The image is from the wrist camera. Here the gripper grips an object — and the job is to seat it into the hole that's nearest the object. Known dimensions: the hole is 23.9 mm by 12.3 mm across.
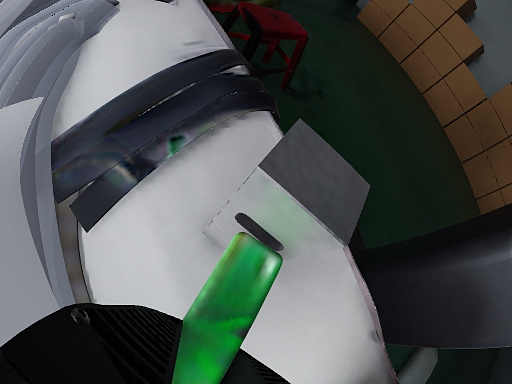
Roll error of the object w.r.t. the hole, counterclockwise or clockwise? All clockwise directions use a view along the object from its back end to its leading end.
counterclockwise

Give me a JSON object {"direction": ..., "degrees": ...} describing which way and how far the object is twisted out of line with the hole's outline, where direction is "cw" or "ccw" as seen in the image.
{"direction": "ccw", "degrees": 6}

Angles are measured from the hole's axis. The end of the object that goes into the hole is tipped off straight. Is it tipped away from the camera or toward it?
away

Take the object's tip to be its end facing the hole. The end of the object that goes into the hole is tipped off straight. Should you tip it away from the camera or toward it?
toward

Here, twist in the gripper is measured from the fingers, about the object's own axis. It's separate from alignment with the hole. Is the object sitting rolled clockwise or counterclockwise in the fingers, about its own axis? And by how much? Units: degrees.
counterclockwise, 7 deg

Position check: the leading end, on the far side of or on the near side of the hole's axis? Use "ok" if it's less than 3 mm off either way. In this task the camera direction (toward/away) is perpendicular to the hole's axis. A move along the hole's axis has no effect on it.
far side

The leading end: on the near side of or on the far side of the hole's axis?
far side

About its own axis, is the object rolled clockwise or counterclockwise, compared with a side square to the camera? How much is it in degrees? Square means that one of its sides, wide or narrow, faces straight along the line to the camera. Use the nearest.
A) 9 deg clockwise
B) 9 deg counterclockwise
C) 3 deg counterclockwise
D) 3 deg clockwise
A

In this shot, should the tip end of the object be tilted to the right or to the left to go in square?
It should be tilted to the right.

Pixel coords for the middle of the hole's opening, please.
(259, 233)

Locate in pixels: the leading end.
(260, 244)

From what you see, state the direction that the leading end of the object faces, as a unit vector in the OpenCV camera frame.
[0.45, -0.69, 0.56]

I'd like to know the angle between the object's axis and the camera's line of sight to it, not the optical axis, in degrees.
67 deg

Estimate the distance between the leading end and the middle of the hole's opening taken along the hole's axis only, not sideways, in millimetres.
2 mm

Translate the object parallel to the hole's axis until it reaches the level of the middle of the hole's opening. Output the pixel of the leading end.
(263, 240)

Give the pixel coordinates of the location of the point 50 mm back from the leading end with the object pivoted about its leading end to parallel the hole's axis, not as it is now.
(188, 343)

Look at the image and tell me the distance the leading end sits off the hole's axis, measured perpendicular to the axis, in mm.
5 mm
